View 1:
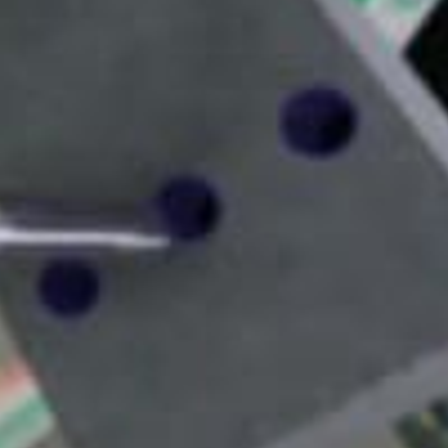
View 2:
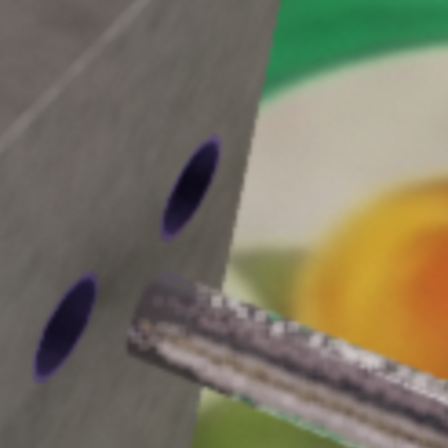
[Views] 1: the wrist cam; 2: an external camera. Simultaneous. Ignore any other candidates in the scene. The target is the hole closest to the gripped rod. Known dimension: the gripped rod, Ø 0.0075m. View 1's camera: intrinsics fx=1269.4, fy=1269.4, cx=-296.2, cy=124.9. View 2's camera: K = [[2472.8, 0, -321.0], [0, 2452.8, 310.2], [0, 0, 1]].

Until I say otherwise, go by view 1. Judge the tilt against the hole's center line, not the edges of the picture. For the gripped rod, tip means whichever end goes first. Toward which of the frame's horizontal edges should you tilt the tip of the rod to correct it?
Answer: Toward the bottom edge
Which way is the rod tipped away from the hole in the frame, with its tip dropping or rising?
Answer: rising
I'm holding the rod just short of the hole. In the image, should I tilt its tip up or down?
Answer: Down
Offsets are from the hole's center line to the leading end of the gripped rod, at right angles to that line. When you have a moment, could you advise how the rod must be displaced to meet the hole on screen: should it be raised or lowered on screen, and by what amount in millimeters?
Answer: Raised, 4 mm
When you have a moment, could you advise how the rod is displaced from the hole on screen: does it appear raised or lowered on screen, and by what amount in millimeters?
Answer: Lowered, 4 mm
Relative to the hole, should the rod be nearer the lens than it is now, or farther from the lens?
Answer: Nearer
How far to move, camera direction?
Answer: 3 mm toward the camera.
